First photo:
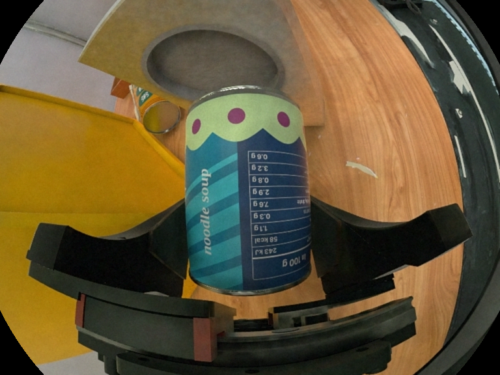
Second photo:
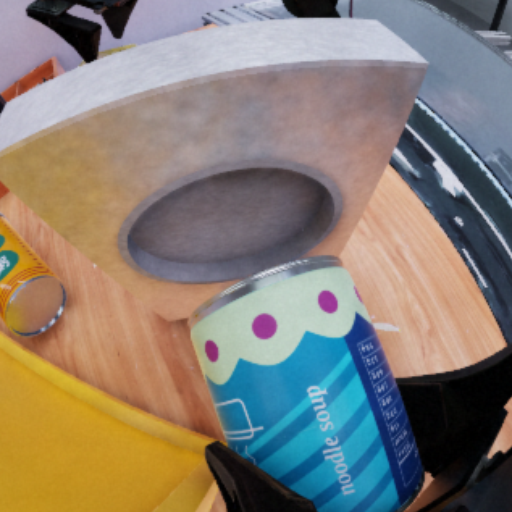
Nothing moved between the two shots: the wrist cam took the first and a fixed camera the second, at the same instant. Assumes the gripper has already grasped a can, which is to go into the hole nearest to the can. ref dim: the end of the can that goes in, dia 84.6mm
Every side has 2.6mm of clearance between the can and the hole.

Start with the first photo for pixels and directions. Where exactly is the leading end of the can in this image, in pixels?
[244, 115]
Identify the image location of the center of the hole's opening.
[211, 76]
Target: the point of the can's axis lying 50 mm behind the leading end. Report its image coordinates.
[246, 182]
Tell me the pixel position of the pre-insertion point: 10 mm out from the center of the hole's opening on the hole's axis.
[208, 88]
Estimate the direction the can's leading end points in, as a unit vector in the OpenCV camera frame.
[-0.04, -1.00, 0.07]
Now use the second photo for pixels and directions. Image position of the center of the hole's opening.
[234, 240]
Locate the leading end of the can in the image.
[266, 297]
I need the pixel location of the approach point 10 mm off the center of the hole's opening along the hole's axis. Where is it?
[239, 261]
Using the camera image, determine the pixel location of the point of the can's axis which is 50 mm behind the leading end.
[302, 391]
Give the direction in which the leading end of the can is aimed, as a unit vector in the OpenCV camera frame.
[-0.31, -0.87, 0.38]
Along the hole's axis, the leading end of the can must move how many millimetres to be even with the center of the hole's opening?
18.8 mm
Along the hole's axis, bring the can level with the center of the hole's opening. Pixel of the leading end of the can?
[257, 264]
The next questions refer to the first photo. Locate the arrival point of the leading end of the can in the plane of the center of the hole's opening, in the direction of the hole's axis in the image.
[246, 94]
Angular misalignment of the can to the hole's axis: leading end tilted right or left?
left
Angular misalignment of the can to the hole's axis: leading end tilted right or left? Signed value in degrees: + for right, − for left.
-7
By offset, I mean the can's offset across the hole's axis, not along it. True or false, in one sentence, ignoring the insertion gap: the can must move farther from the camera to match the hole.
False, it must not move farther from the camera.
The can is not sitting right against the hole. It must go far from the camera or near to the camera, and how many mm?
Near to the camera, by 19.9 mm.
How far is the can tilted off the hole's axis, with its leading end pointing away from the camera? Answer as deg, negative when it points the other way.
4
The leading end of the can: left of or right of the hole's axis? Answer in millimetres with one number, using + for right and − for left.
27.6
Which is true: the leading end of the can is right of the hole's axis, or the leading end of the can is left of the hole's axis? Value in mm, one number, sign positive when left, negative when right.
-27.6
